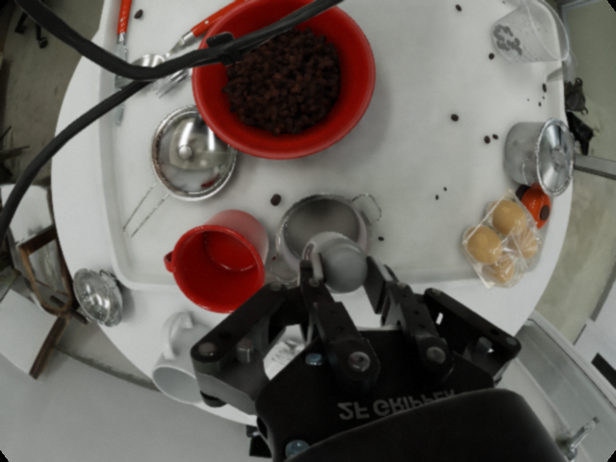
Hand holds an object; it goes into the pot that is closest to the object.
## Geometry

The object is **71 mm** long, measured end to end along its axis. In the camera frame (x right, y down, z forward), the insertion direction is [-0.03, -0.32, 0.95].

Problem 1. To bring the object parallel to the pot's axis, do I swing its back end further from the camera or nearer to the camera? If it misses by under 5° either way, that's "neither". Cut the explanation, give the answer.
Further
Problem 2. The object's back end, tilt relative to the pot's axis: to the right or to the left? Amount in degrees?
7° right
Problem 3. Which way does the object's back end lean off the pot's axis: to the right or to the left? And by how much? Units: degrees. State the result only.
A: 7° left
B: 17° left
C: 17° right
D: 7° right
D
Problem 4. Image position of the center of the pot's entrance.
(324, 242)
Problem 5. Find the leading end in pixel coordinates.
(329, 258)
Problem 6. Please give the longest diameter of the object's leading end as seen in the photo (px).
54
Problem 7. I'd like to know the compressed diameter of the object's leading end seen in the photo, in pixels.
53
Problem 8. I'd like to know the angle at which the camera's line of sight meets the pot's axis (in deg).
22
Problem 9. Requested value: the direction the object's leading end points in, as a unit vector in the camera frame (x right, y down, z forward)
[-0.07, -0.02, 1.00]
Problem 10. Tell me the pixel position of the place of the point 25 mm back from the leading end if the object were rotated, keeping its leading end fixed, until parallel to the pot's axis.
(332, 271)
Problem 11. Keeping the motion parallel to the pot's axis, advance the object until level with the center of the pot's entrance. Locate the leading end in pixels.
(324, 241)
